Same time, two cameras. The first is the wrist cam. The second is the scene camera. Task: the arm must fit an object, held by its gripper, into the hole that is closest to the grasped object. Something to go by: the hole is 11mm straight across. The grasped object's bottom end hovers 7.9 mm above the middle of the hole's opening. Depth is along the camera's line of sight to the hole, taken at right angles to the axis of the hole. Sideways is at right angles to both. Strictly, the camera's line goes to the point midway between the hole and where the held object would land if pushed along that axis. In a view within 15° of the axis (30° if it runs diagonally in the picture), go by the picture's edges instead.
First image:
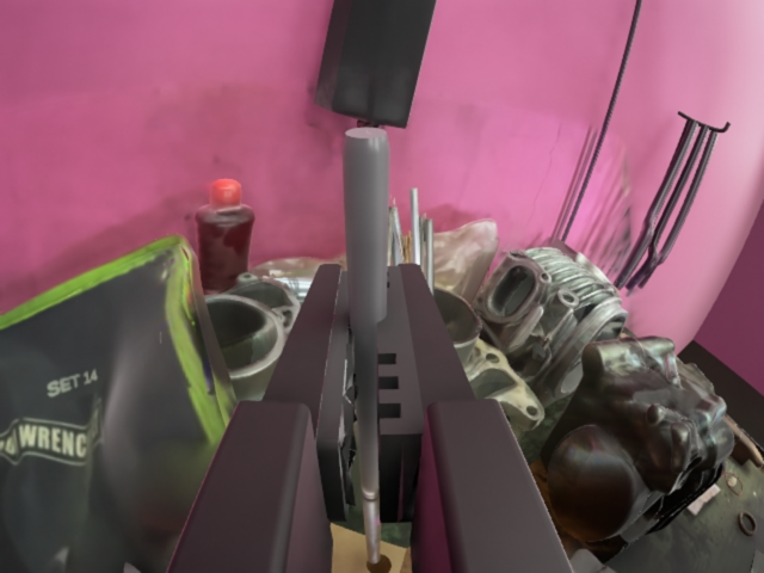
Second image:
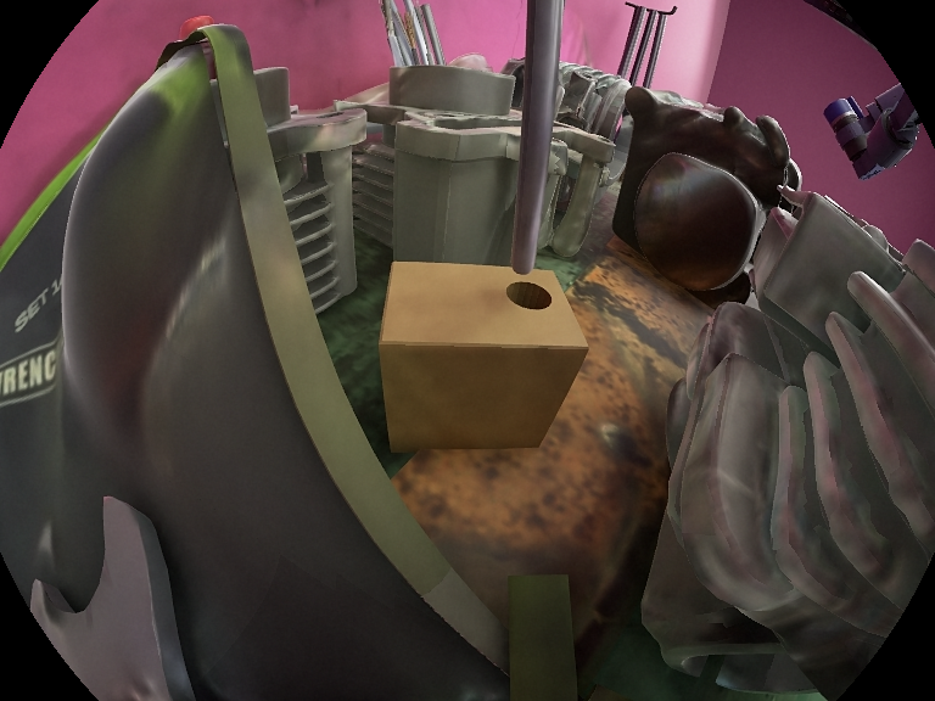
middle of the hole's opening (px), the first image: [379, 564]
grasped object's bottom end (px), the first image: [373, 558]
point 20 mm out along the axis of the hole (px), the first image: [389, 549]
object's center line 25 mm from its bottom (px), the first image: [373, 544]
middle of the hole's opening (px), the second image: [529, 295]
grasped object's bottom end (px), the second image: [522, 267]
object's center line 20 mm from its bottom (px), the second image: [531, 186]
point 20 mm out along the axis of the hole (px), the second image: [549, 217]
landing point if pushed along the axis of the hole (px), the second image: [515, 297]
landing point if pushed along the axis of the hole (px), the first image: [370, 564]
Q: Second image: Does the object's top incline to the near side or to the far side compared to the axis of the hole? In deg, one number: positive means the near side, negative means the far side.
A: 13
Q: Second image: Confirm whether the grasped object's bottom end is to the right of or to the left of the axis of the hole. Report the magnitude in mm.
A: left, 3.0 mm
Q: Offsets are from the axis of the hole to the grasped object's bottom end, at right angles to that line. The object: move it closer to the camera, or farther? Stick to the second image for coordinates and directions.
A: Farther
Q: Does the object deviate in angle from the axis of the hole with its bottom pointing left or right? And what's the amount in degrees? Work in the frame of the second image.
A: right, 4 deg
